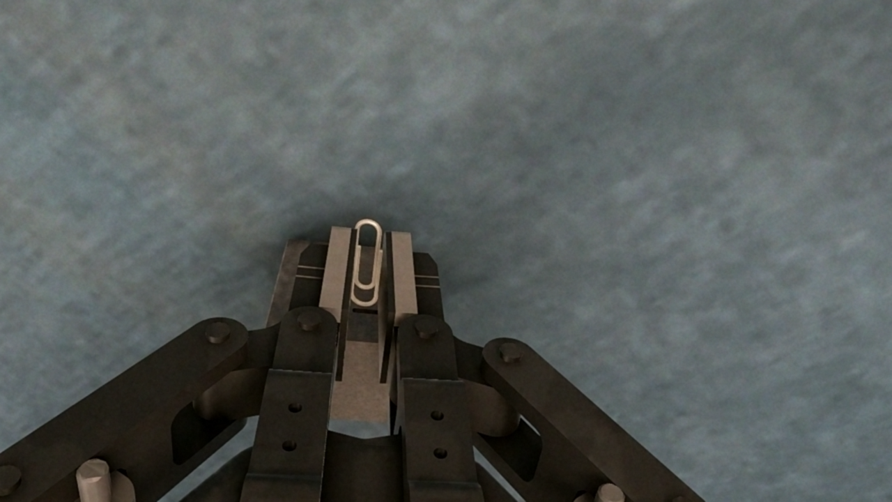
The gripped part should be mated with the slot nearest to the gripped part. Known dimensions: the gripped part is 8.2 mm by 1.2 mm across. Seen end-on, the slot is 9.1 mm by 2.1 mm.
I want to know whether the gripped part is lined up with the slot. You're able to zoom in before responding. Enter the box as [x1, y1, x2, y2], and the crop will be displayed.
[280, 190, 440, 350]
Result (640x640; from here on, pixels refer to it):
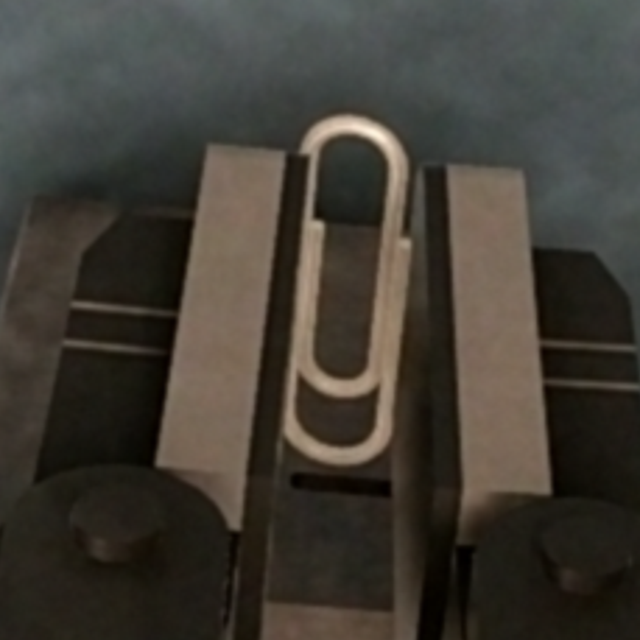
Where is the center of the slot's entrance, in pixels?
x=352, y=485
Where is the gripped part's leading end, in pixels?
x=330, y=461
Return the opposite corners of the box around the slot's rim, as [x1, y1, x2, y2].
[288, 471, 415, 500]
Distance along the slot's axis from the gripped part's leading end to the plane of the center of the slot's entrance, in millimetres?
5 mm
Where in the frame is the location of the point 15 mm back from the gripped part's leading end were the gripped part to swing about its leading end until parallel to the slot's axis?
x=346, y=286
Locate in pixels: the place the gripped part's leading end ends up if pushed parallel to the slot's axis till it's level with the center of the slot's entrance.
x=324, y=521
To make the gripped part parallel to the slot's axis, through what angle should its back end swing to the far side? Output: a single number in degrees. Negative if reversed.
1
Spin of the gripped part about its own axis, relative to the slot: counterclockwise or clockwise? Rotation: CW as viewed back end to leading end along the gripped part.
clockwise
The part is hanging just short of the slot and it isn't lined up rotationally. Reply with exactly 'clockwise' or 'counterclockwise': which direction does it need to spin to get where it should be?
counterclockwise
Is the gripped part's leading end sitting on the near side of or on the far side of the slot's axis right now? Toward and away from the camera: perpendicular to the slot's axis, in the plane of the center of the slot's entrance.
near side
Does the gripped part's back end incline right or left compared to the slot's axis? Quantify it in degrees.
0°
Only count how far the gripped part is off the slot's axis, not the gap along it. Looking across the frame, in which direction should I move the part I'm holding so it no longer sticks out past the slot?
To the right.
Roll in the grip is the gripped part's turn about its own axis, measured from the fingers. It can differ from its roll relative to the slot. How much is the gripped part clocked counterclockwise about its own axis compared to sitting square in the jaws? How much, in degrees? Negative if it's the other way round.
-12
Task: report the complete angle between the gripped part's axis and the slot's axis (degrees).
1
